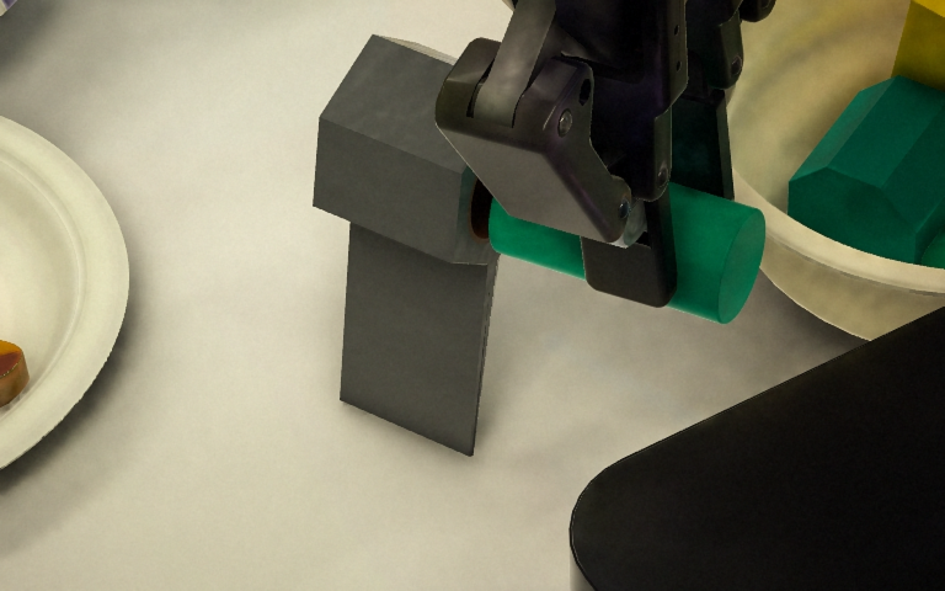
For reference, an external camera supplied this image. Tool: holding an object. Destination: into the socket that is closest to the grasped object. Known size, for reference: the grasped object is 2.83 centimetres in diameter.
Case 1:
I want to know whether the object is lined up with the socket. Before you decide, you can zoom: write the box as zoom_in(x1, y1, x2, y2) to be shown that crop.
zoom_in(370, 0, 840, 470)
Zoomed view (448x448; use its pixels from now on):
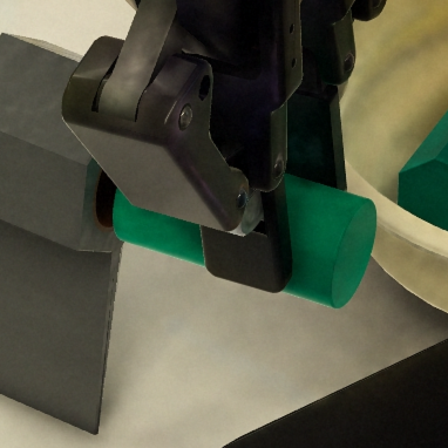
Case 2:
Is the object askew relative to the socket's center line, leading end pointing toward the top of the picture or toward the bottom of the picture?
Down
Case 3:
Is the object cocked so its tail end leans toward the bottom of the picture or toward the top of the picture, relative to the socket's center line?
Up
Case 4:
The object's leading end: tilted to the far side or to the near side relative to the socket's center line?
Near side
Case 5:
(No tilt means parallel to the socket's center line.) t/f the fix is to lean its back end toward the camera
true
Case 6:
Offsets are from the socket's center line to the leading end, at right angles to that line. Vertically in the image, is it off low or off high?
Low
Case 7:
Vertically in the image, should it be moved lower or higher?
Higher
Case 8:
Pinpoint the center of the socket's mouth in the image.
(127, 170)
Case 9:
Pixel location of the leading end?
(137, 186)
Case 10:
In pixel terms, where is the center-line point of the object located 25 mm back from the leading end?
(227, 214)
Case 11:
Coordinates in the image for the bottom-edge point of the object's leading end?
(119, 240)
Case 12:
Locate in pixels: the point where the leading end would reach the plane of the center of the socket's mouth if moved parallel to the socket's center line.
(123, 181)
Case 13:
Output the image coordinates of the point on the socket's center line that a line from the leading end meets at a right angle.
(141, 176)
